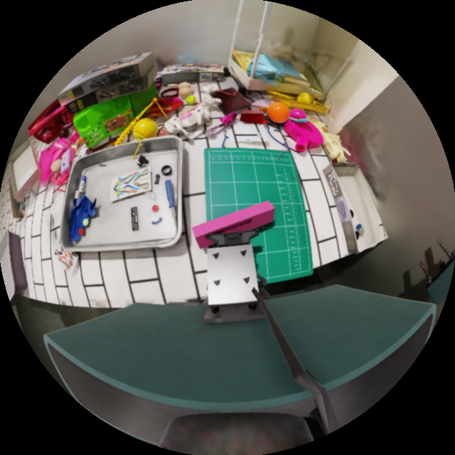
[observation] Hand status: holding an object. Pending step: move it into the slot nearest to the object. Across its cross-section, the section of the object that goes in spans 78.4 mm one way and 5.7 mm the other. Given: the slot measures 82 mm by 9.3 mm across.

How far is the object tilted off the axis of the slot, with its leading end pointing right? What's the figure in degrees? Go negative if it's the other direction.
19
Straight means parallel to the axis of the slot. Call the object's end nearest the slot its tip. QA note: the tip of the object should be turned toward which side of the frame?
Left
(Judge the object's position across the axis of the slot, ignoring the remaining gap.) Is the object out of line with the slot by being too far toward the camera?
Yes
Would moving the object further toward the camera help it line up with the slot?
No
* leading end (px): (232, 231)
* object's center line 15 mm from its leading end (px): (233, 239)
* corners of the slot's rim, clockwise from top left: (204, 236), (251, 218), (251, 222), (206, 239)
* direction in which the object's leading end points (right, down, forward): [-0.04, -0.74, 0.67]
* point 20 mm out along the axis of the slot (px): (234, 237)
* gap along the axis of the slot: 15.9 mm
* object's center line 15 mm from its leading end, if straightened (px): (236, 239)
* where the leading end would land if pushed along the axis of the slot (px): (228, 224)
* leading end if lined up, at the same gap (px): (233, 235)
